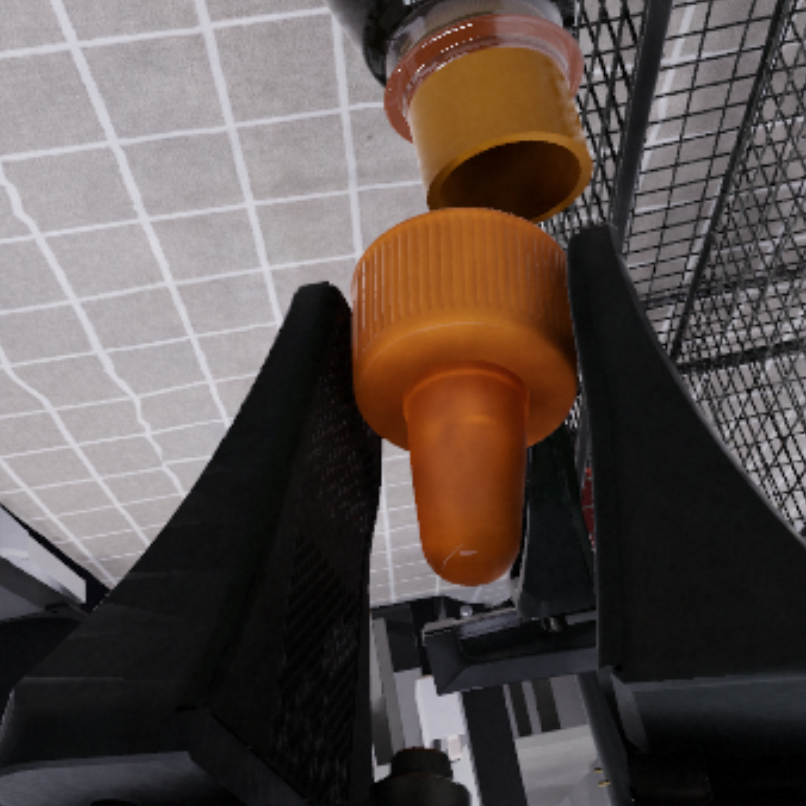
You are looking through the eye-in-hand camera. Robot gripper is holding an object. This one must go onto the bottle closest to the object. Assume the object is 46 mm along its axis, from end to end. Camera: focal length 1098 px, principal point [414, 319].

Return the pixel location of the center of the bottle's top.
[510, 186]
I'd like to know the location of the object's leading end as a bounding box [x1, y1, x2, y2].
[350, 204, 573, 363]
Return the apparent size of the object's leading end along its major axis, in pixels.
223
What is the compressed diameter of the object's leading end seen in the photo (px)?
157
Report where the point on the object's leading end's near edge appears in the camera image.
[443, 206]
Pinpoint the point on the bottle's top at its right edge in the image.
[593, 164]
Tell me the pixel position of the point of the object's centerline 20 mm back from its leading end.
[466, 398]
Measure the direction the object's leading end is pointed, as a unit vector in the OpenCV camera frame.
[0.00, -0.73, 0.69]
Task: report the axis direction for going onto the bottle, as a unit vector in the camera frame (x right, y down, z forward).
[-0.18, -0.87, 0.47]
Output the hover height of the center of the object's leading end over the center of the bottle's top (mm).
14.6
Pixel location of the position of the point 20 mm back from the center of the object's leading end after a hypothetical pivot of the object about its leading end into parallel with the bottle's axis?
[491, 416]
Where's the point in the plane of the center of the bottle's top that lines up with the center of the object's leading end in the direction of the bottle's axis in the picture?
[442, 206]
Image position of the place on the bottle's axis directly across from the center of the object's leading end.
[532, 269]
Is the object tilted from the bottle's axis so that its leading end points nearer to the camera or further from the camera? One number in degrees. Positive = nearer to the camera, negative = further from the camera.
-17
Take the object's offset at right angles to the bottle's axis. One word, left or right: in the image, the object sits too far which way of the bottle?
left
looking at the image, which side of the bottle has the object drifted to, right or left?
left
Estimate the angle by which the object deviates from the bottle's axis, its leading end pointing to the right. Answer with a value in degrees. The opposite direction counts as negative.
7
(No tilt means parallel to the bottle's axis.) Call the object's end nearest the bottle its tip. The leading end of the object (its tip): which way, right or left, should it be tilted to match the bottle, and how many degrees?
Left, 7°
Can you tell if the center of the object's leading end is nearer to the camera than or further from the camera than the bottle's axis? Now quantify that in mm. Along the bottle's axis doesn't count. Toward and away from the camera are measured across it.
0.6 mm further
